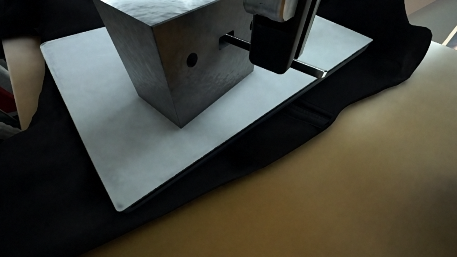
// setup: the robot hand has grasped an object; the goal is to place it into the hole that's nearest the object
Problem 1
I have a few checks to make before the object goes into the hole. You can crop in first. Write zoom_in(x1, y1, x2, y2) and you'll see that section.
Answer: zoom_in(170, 0, 270, 100)
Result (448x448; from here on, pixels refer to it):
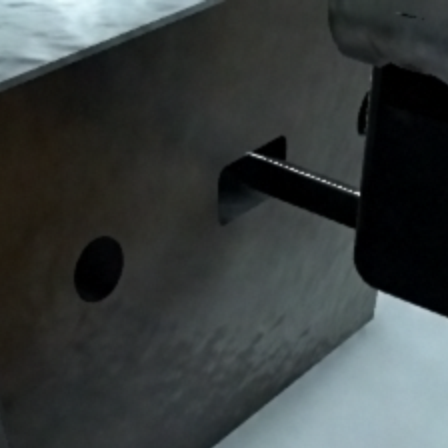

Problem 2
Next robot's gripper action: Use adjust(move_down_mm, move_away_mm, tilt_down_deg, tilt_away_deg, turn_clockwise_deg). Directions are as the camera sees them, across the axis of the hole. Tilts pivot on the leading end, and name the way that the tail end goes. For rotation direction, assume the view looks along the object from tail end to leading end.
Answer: adjust(1.4, 2.2, 2, 1, -26)
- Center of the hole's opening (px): (253, 180)
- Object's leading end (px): (259, 170)
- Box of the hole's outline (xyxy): [217, 131, 287, 229]
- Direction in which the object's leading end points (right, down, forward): [-0.78, -0.49, 0.39]
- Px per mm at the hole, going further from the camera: 4.1
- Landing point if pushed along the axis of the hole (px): (248, 166)
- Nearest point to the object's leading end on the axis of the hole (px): (263, 185)
